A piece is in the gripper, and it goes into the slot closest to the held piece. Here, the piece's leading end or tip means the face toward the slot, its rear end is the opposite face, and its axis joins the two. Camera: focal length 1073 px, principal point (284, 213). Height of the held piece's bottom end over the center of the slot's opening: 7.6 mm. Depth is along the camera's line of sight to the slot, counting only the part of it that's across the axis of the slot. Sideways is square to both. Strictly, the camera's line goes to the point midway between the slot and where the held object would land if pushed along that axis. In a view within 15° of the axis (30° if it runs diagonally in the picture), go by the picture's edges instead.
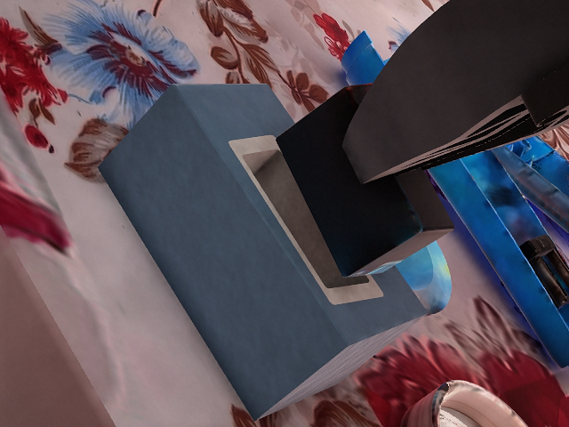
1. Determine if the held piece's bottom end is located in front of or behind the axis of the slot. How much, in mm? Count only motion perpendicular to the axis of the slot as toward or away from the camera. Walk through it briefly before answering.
Leading end at (325, 206), slot at (303, 218)
Gap along the axis ≈ 7.6 mm
Pushed straight in, it lands at (306, 223)
Its miss has a component of 1.6 px toward the viewer
Scale that way ≈ 1.84 px/mm
Offset = 1.6 / 1.84 = 0.9 mm
Answer: in front, 0.9 mm
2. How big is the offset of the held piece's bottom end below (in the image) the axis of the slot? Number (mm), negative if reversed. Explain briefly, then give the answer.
Leading end at (325, 206), slot at (303, 218)
Gap along the axis ≈ 7.6 mm
Pushed straight in, it lands at (306, 223)
Its miss has a component of 5.8 px toward the bottom of the picture
Scale that way ≈ 3.77 px/mm
Offset = 5.8 / 3.77 = 1.5 mm
Answer: 1.5
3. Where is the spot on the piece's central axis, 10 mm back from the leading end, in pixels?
(353, 187)
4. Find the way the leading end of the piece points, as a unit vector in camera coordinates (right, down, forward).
[-0.70, 0.47, 0.54]
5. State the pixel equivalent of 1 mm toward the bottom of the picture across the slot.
3.8
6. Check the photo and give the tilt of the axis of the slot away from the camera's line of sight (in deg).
61 degrees
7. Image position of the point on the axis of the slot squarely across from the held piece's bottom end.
(322, 200)
